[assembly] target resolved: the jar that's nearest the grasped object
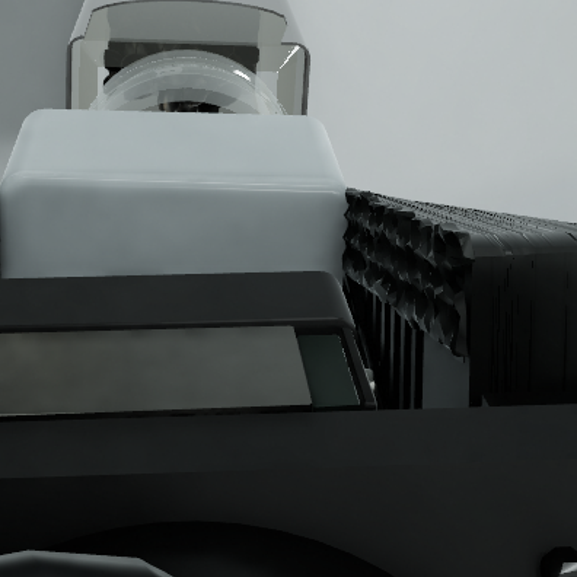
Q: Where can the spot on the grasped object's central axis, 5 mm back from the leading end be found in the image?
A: (170, 263)
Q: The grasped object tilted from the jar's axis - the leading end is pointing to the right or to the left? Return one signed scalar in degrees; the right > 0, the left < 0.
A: -0.6
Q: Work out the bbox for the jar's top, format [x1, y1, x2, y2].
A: [69, 89, 300, 302]
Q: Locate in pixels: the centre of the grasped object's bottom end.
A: (170, 247)
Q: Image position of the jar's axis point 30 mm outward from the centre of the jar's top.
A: (185, 284)
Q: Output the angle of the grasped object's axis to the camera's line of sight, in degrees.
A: 34.9
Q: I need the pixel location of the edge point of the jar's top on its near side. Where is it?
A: (186, 87)
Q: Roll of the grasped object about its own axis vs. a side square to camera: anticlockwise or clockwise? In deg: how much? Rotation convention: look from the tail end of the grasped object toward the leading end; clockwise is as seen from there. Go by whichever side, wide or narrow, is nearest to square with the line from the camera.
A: 1.4 degrees clockwise
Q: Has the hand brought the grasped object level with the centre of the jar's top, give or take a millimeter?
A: no
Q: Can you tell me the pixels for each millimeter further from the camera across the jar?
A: 4.1
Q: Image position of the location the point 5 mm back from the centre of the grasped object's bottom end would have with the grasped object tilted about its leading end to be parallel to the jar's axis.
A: (170, 262)
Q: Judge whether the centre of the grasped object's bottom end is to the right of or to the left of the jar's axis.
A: left
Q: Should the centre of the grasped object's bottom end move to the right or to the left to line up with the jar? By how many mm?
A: 2.9 mm right
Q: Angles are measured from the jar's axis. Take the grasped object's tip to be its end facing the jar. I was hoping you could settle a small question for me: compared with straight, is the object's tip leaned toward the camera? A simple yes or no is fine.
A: Yes
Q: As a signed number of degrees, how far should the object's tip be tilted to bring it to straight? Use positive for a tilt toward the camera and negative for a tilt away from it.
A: -1.6°
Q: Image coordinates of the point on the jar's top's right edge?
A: (302, 199)
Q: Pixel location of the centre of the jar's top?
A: (185, 198)
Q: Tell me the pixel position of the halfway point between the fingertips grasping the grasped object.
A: (171, 221)
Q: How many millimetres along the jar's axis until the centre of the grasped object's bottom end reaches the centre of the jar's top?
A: 17.3 mm
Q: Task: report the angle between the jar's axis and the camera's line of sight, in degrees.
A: 30.3
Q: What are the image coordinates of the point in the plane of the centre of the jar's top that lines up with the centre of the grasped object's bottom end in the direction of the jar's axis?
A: (171, 201)
